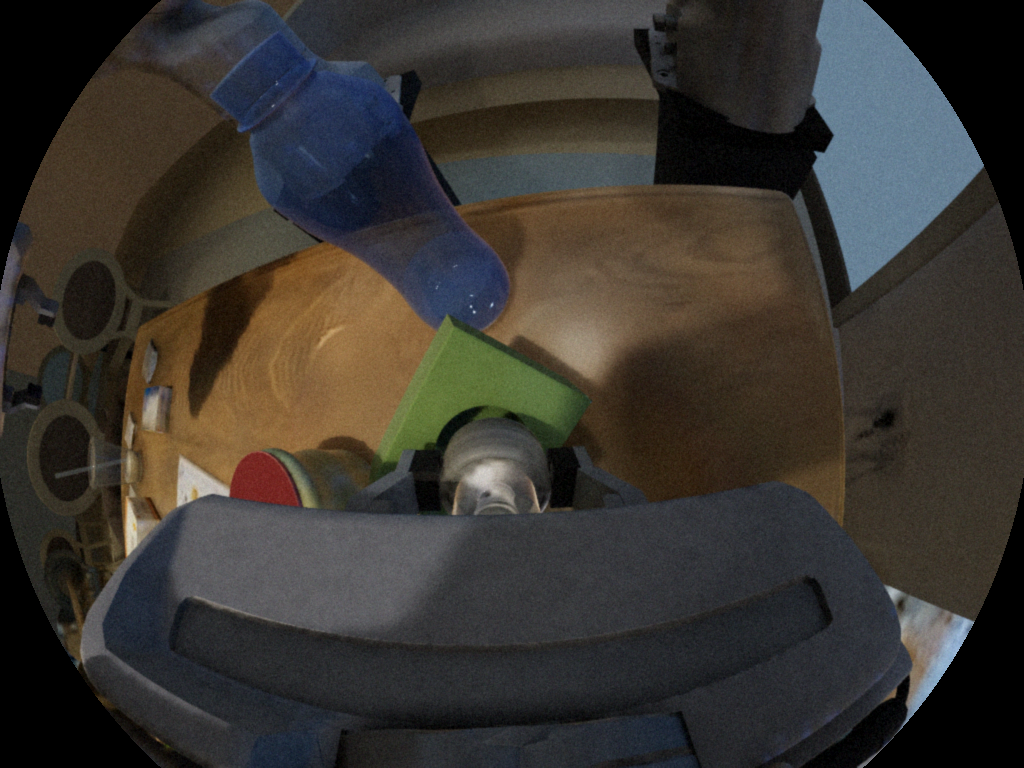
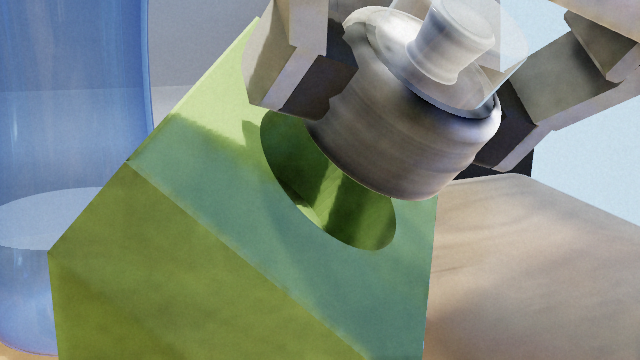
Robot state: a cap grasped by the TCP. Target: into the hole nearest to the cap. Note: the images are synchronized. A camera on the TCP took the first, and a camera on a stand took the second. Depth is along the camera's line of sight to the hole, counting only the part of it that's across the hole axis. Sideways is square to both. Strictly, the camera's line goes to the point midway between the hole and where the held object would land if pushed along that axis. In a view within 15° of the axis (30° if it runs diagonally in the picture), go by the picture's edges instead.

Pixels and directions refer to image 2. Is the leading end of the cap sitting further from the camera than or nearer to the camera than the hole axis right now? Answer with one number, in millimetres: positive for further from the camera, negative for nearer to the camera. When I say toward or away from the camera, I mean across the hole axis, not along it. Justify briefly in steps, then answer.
Image 2: leading end at (372, 135), hole at (331, 174)
Image 1: leading end at (494, 460), hole at (483, 449)
Let g be the gap along the axis, d the offset away from image 2's camera, and s the offset downward in image 2
s ≈ -0.3 mm
In image 2 it looks 12.9 mm out along the axis: 0.89 g + 0.46 d = 12.9
In image 1 it looks 2.4 mm across the axis (right is positive): 0.87 d + 0.49 s = 2.4
Solving: g = 13.0 mm, d = 2.9 mm
So: 2.9

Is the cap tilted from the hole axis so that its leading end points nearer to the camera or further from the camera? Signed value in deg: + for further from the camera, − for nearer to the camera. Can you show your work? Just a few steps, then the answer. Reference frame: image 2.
If it were straight, the cap would be seen about 67° from end-on
It's seen about 59° from end-on
Its rear end leans 67 - 59 = 8° nearer to the camera, so its leading end points further from the camera
So: 8

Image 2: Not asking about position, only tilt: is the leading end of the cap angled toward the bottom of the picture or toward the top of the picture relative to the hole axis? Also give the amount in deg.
8° down

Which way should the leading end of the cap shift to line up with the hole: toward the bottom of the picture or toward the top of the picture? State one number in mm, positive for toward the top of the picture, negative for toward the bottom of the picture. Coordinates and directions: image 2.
-0.3
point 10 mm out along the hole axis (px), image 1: (488, 462)
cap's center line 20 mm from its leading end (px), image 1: (495, 491)
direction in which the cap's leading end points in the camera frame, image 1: [-0.06, -0.35, 0.93]
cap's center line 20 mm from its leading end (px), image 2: (422, 71)
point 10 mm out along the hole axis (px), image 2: (360, 148)
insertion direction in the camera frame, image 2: [-0.65, 0.59, 0.48]
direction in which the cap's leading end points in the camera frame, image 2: [-0.49, 0.64, 0.59]
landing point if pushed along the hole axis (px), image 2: (334, 170)
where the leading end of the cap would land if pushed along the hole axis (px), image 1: (487, 444)

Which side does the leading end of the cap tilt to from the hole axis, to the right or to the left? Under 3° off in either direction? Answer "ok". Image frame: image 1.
right

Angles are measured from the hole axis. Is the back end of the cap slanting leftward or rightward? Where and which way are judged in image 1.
It slants leftward.

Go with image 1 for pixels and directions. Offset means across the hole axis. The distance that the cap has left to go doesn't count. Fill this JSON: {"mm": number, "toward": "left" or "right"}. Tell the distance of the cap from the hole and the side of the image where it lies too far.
{"mm": 2.4, "toward": "right"}

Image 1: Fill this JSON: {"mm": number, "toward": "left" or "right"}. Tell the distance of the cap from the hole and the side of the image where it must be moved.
{"mm": 2.4, "toward": "left"}
